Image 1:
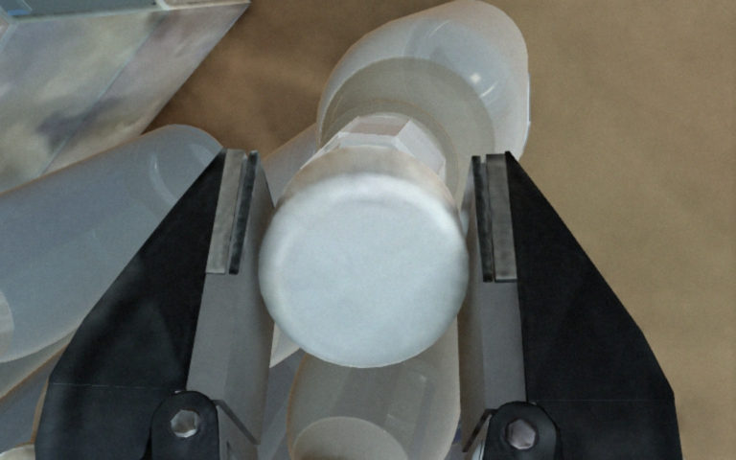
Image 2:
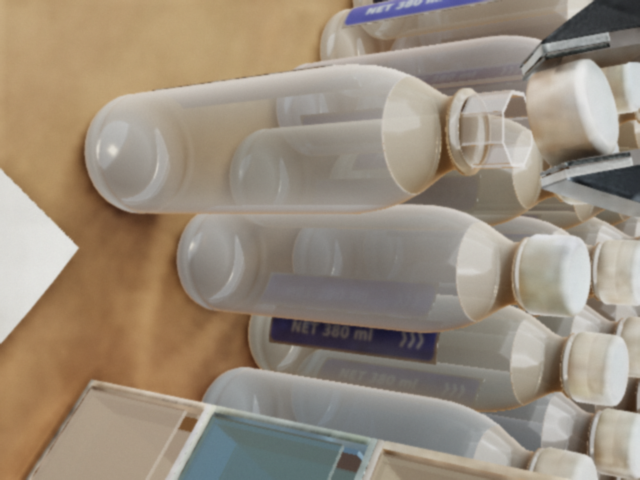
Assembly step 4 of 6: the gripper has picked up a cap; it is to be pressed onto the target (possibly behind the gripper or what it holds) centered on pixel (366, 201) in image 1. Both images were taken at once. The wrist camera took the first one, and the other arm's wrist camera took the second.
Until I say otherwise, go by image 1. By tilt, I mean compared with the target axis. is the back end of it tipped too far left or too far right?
right
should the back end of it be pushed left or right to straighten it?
left
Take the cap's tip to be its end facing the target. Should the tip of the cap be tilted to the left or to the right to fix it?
The tip should be tilted to the right.
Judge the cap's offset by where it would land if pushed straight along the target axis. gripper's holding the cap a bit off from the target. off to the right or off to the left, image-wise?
to the right
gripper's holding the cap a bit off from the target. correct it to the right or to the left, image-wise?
to the left
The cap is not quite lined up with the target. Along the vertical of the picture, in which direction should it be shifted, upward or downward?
Upward
